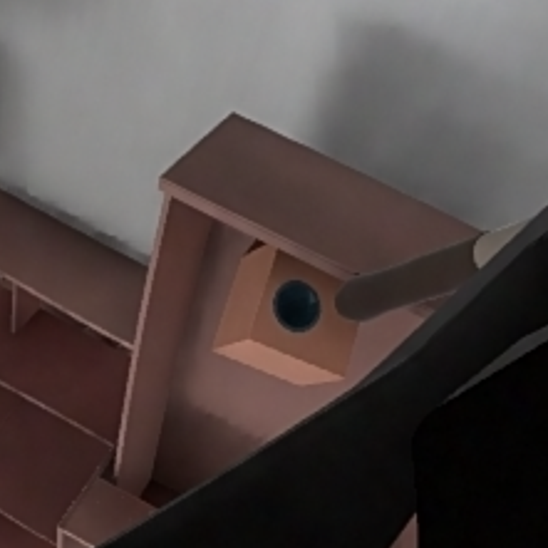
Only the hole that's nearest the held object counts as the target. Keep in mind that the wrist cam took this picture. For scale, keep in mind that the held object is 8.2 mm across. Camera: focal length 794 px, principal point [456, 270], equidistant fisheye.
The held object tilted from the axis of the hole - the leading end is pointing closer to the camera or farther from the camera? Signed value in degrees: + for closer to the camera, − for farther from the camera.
-5
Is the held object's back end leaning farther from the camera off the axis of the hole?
No
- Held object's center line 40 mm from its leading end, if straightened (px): [489, 259]
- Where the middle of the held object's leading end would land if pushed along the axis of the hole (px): [290, 321]
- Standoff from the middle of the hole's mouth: 26.6 mm
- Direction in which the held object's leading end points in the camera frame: [-0.53, 0.17, 0.83]
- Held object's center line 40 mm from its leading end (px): [470, 262]
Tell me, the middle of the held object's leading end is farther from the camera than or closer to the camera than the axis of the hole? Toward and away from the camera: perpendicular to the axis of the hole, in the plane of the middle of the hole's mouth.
Closer
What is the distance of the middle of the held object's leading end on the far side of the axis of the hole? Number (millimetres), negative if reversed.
-2.8
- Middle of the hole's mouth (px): [297, 306]
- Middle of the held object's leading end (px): [351, 302]
